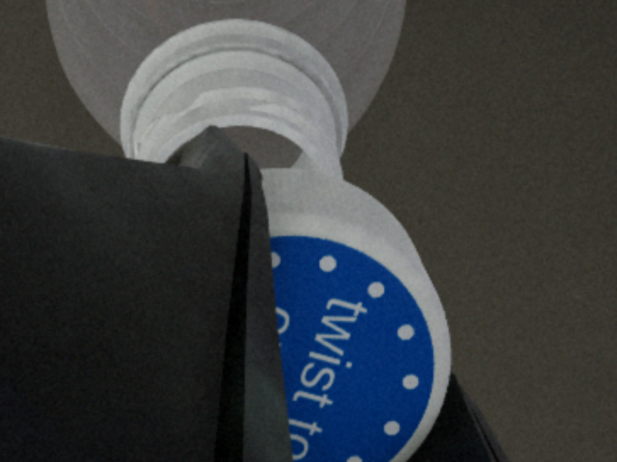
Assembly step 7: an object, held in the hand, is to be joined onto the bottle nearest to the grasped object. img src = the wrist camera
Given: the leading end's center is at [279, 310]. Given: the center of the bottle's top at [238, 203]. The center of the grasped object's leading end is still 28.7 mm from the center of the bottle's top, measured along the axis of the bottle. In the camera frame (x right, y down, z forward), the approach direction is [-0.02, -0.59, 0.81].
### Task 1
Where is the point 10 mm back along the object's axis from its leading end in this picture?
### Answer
[285, 349]
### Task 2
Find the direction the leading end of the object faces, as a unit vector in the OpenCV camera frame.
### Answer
[0.00, -0.35, 0.94]
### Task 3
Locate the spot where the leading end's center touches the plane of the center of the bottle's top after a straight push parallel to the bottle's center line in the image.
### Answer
[262, 171]
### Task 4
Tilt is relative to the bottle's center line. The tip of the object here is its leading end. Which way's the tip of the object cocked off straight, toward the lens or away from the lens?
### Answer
Away
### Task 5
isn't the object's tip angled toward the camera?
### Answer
no
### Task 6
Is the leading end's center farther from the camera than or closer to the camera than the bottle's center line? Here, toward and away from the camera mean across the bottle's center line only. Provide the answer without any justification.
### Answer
Closer
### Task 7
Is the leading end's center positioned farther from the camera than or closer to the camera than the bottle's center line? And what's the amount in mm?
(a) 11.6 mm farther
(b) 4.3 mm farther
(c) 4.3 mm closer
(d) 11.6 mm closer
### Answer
c
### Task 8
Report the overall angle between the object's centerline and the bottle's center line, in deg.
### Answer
16
